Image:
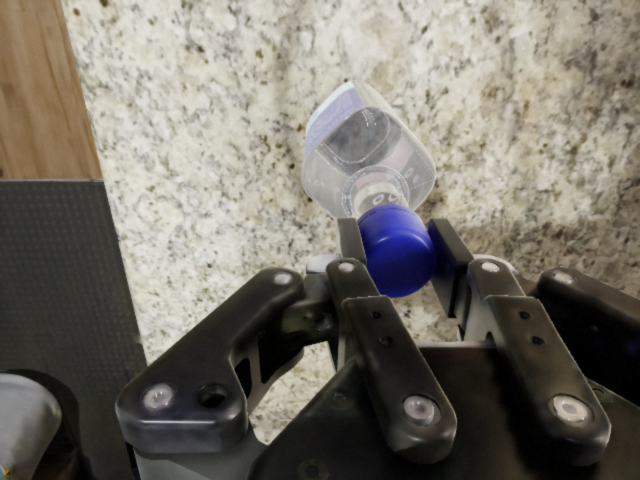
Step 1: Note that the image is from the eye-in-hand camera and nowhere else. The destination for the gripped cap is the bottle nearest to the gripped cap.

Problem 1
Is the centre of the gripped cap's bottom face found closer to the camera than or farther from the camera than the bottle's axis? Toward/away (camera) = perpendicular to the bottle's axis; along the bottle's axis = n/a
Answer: Farther

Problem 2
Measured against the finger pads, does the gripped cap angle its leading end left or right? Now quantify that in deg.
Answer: 0 deg

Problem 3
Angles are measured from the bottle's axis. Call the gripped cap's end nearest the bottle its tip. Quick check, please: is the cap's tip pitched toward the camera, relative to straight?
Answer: Yes

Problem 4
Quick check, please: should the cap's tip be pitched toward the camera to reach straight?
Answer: No

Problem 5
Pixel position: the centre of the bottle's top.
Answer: (381, 215)

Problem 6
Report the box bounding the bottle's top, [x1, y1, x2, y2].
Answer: [352, 188, 410, 240]

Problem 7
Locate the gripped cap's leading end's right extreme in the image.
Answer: (424, 226)

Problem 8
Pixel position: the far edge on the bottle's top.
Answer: (388, 239)

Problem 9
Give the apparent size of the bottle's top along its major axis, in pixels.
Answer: 58

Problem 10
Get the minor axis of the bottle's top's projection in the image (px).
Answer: 52

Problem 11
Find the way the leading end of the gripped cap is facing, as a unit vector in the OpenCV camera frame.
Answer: [-0.01, -0.49, 0.87]

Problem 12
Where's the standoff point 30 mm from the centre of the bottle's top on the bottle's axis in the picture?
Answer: (391, 247)

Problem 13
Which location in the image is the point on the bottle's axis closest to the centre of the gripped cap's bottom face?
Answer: (387, 234)

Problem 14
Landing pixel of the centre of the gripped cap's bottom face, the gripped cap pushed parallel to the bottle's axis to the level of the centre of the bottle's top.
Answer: (381, 219)

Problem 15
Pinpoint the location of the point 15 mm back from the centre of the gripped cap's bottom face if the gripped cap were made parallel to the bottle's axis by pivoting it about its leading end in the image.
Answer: (393, 256)
